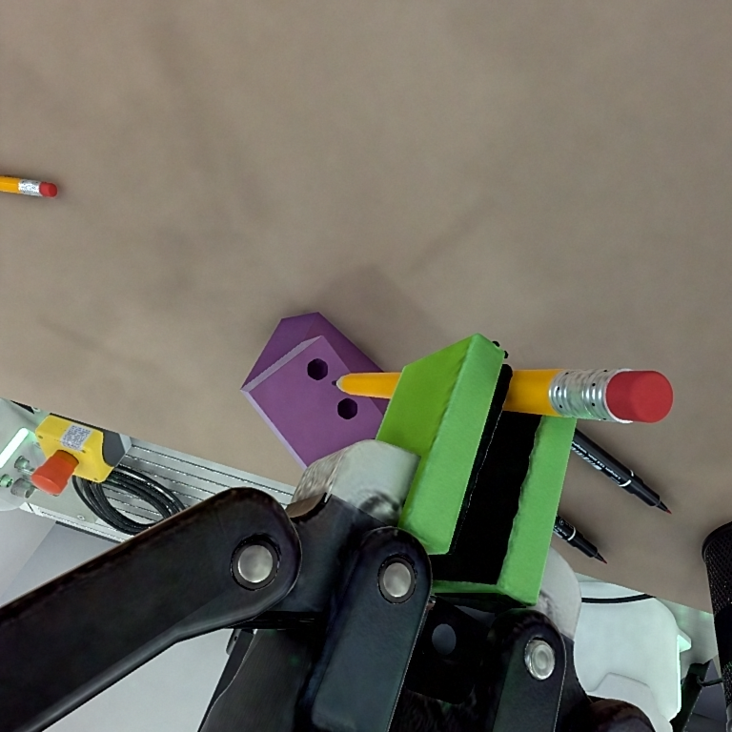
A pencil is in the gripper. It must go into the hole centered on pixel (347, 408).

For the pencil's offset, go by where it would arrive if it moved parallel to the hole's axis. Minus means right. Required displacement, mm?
-7.7 mm
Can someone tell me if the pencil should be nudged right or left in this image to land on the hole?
It should be nudged right.
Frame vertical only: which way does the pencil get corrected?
Toward the bottom
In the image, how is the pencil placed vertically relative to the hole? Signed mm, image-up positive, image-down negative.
+10.7 mm
